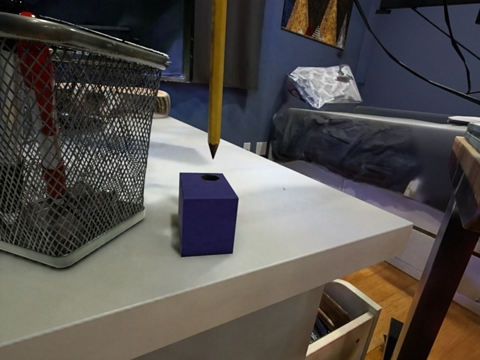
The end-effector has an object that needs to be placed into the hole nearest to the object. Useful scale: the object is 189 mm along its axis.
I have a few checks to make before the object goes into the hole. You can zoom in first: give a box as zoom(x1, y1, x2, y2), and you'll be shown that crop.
zoom(190, 100, 290, 200)
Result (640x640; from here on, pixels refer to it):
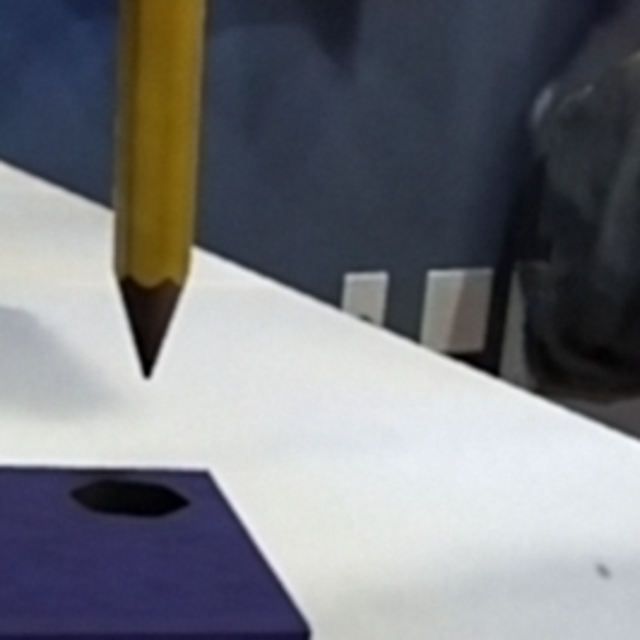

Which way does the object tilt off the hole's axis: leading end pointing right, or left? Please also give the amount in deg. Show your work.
Leading end at (146, 379)
30 mm back along its center line: (159, 91)
If it were straight, that would be at (167, 91)
The difference has a component of 8.4 px left
At about 10.0 px/mm, that's 8.4 / 10.0 = 0.8 mm
Its back end leans asin(0.8 / 30) = 2° that way, so its leading end points right
Final answer: right, 2°

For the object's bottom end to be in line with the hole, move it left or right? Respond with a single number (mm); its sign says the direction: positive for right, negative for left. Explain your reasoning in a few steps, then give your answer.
Leading end at (146, 379), hole at (129, 498)
Gap along the axis ≈ 12.1 mm
Pushed straight in, it lands at (139, 487)
Its miss has a component of 8.8 px right
Scale that way ≈ 9.35 px/mm
Offset = 8.8 / 9.35 = 0.9 mm
Final answer: -0.9

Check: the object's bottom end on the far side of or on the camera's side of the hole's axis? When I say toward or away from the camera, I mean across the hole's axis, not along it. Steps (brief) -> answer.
Leading end at (146, 379), hole at (129, 498)
Gap along the axis ≈ 12.1 mm
Pushed straight in, it lands at (139, 487)
Its miss has a component of 11.2 px away from the camera
Scale that way ≈ 2.87 px/mm
Offset = 11.2 / 2.87 = 3.9 mm
Final answer: far side

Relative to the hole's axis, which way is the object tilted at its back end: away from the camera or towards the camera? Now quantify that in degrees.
towards, 2°

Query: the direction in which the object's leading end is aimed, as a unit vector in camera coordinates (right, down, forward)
[-0.08, 0.94, 0.34]

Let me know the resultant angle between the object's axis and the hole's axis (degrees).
2°
